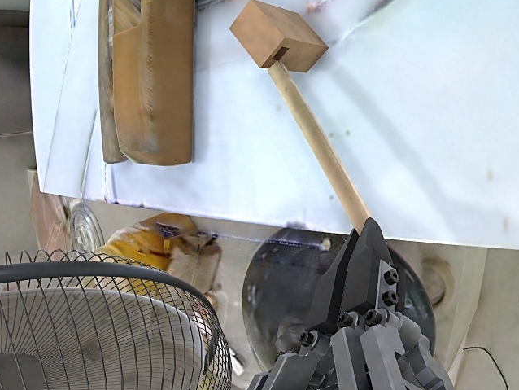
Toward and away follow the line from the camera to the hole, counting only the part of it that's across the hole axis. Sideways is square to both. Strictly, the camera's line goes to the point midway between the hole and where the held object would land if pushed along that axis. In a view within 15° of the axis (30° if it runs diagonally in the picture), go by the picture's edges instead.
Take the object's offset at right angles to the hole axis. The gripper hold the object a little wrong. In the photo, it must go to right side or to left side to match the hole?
Right side
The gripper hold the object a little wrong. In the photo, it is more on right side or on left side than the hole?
Left side
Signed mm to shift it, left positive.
-7.0 mm
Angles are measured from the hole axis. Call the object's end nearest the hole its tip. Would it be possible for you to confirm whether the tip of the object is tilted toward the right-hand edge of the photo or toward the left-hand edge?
It is tilted toward the right-hand edge.
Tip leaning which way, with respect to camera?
Away from the camera.
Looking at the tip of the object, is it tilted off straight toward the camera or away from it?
Away
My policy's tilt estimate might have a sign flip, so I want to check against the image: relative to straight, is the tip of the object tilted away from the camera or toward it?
The tip is tilted away from the camera.
